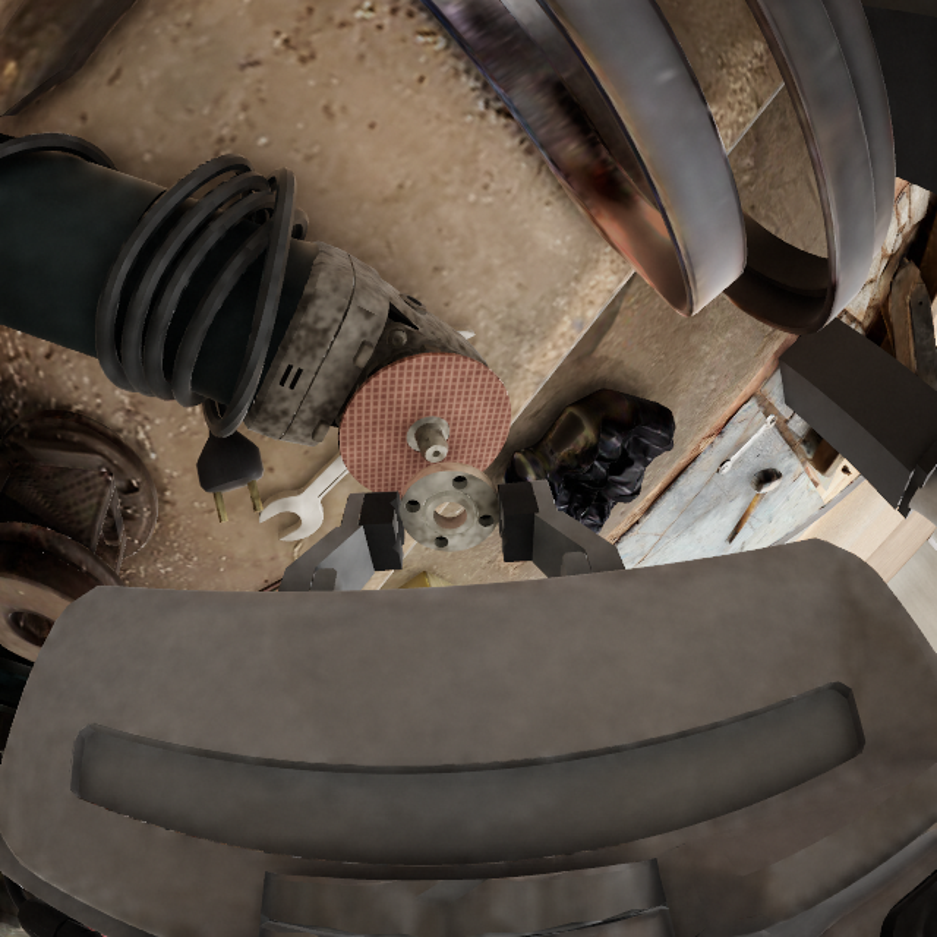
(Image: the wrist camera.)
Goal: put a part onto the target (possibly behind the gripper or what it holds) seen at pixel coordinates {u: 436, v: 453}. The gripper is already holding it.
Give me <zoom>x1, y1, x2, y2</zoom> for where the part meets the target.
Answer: <zoom>390, 410, 540, 560</zoom>
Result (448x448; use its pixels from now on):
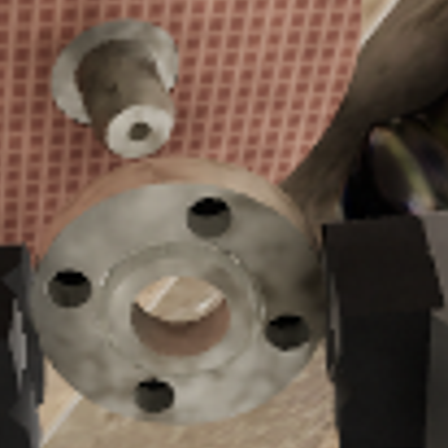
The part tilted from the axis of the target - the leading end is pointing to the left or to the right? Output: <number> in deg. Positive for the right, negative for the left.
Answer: 12
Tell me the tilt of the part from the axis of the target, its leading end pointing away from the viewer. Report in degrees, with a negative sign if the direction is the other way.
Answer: 15
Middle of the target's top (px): (139, 131)
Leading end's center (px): (179, 282)
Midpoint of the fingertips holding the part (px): (178, 277)
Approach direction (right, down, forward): [-0.31, -0.64, 0.70]
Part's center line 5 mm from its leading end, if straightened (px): (193, 317)
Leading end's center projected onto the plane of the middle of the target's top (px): (126, 148)
